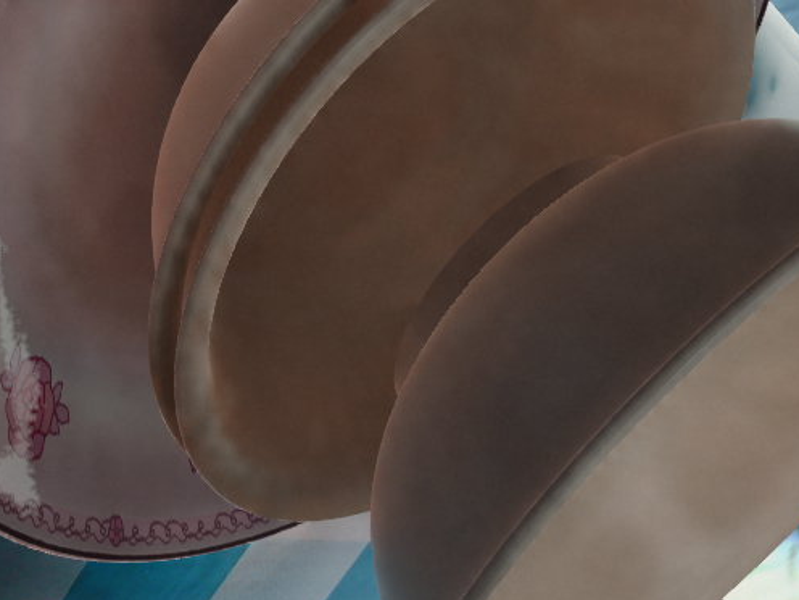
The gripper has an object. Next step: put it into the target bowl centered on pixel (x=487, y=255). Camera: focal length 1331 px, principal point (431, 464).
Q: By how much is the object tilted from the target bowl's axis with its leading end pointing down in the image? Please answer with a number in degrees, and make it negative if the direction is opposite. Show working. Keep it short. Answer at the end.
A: Leading end at (522, 291)
30 mm back along its center line: (664, 429)
If it were straight, that would be at (666, 420)
The difference has a component of 7.2 px down in the image
At about 7.35 px/mm, that's 7.2 / 7.35 = 1.0 mm
Its back end leans asin(1.0 / 30) = 2° that way, so its leading end points up in the image
=> -2

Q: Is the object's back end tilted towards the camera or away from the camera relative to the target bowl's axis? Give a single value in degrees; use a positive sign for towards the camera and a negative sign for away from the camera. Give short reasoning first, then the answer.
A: If it were straight, the object would be seen about 62° from end-on
It's seen about 66° from end-on
Its back end leans 66 - 62 = 4° away from the camera, so its leading end points towards the camera
=> -4

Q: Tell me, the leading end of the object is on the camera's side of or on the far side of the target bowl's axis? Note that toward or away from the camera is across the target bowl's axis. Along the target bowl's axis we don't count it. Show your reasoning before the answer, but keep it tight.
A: Leading end at (522, 291), target bowl at (487, 255)
Gap along the axis ≈ 14.7 mm
Pushed straight in, it lands at (458, 234)
Its miss has a component of 35.9 px towards the camera
Scale that way ≈ 3.35 px/mm
Offset = 35.9 / 3.35 = 10.7 mm
=> Camera's side
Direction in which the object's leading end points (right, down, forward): [-0.63, -0.68, 0.37]
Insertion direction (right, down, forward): [-0.63, -0.64, 0.44]
